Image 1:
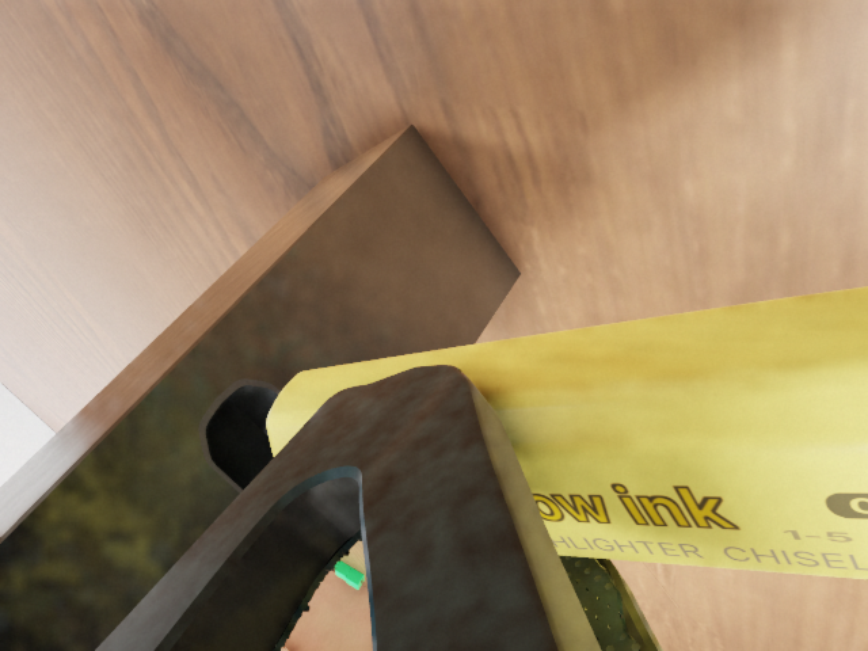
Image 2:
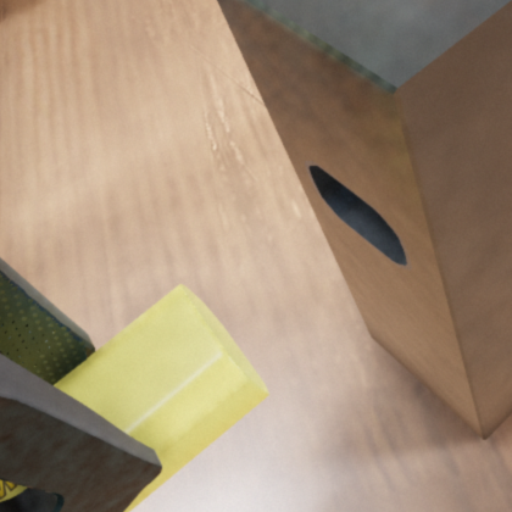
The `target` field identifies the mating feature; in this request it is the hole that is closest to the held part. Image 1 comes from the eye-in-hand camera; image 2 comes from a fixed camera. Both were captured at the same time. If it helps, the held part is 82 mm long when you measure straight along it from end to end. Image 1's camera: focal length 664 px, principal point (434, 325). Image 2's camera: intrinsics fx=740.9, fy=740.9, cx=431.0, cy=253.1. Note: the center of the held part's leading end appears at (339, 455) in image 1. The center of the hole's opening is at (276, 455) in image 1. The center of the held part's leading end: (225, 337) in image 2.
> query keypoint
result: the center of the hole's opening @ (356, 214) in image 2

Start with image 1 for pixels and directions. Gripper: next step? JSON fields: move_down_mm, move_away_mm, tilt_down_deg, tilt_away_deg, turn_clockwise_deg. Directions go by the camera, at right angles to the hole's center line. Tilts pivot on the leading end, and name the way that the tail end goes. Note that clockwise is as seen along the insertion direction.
{"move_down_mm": 0.0, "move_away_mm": 7.3, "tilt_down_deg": 1, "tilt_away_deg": -8, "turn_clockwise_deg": 0}
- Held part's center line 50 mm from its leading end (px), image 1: (756, 444)
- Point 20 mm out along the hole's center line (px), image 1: (338, 456)
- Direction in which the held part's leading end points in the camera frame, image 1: [-0.74, 0.15, 0.65]
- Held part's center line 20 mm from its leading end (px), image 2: (122, 420)
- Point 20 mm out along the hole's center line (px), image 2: (271, 285)
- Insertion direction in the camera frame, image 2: [0.71, -0.63, 0.31]
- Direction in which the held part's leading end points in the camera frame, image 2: [0.75, -0.64, 0.17]
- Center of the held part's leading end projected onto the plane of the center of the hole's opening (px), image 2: (371, 215)
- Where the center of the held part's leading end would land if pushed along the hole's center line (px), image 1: (236, 454)
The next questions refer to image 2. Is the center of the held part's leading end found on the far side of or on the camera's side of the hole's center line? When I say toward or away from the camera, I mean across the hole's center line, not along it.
Camera's side
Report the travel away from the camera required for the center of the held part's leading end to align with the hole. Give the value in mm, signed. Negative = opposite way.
7
